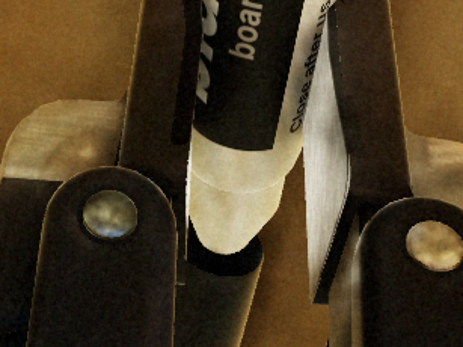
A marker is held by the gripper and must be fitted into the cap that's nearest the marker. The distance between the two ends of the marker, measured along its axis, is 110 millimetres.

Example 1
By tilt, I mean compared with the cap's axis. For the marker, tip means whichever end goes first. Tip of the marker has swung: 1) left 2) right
2
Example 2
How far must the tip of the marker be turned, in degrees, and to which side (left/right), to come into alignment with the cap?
6 degrees, left
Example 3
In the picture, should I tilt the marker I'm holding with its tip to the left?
Yes
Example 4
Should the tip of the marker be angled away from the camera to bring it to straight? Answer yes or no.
no
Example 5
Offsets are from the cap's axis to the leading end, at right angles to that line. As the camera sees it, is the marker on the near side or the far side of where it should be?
the near side
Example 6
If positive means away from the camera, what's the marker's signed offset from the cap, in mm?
-4.6 mm
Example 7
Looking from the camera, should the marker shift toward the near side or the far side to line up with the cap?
Far side
